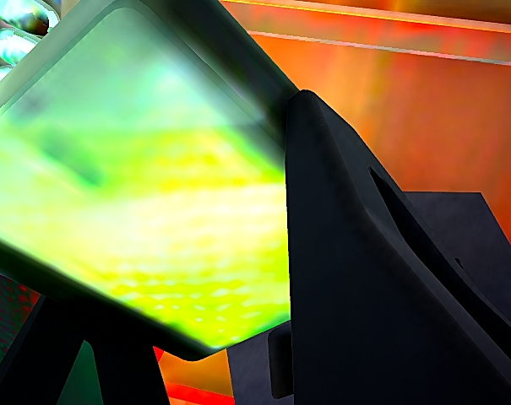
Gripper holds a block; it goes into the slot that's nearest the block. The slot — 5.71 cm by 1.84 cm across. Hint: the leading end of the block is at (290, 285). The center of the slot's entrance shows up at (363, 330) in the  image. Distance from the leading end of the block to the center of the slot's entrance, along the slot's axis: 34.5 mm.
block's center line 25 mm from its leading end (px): (208, 226)

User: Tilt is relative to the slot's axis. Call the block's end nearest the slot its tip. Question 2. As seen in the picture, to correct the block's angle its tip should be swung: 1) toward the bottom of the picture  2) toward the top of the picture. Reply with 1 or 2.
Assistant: 2

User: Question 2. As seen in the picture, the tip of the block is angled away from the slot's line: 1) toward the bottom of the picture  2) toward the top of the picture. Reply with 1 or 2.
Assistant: 1
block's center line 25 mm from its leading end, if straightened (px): (226, 238)

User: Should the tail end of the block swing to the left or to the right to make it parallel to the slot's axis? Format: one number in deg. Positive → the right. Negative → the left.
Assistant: 10

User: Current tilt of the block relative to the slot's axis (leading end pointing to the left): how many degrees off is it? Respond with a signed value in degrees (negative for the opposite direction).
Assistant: -10

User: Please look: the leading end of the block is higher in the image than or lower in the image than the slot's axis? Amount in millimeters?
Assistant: 1 mm higher

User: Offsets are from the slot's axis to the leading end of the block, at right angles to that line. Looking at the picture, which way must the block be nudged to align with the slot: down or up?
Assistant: Down
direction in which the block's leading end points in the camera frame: [0.63, 0.52, 0.58]

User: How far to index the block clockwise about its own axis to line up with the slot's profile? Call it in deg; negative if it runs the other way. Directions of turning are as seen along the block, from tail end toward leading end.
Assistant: -2
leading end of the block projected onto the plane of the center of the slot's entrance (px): (348, 329)
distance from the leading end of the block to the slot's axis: 4 mm
